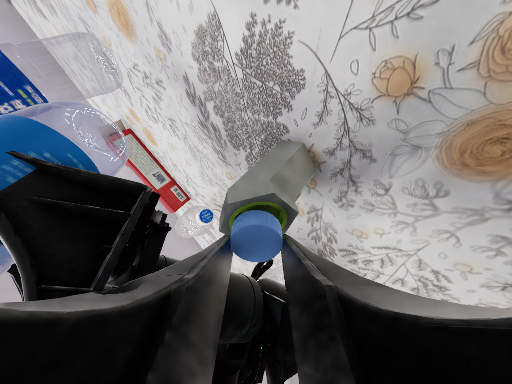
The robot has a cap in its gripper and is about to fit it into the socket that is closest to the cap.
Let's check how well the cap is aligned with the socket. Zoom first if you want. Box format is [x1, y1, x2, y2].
[200, 150, 320, 270]
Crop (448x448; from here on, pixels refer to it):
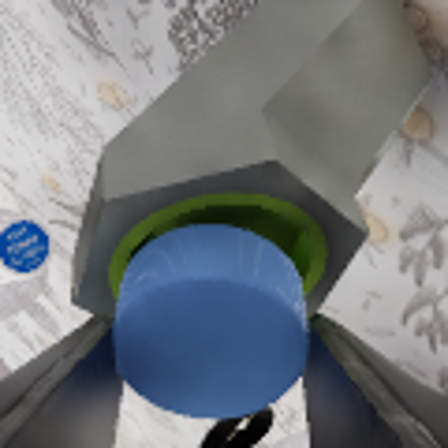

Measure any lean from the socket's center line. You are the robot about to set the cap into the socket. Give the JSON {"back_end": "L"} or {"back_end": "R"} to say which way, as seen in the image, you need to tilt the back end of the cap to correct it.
{"back_end": "R"}

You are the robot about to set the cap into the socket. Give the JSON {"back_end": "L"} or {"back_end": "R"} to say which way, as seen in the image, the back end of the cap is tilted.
{"back_end": "L"}

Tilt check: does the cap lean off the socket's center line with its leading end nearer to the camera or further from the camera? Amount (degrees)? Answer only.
Further, 13 deg

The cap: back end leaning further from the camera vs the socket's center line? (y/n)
No

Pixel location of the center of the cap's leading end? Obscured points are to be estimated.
x=211, y=297

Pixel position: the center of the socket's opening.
x=219, y=271

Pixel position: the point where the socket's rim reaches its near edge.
x=209, y=206

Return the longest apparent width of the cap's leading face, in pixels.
181 px

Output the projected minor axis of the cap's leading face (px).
140 px

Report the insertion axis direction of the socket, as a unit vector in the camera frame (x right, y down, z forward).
[-0.12, -0.66, 0.74]

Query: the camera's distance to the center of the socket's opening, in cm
12.7 cm

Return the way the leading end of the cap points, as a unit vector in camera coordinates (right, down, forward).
[0.03, -0.49, 0.87]

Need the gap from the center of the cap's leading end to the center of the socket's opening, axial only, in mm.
6.3 mm

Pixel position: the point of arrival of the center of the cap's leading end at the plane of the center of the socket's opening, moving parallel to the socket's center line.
x=207, y=270

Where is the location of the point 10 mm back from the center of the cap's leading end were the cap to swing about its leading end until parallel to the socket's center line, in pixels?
x=219, y=346
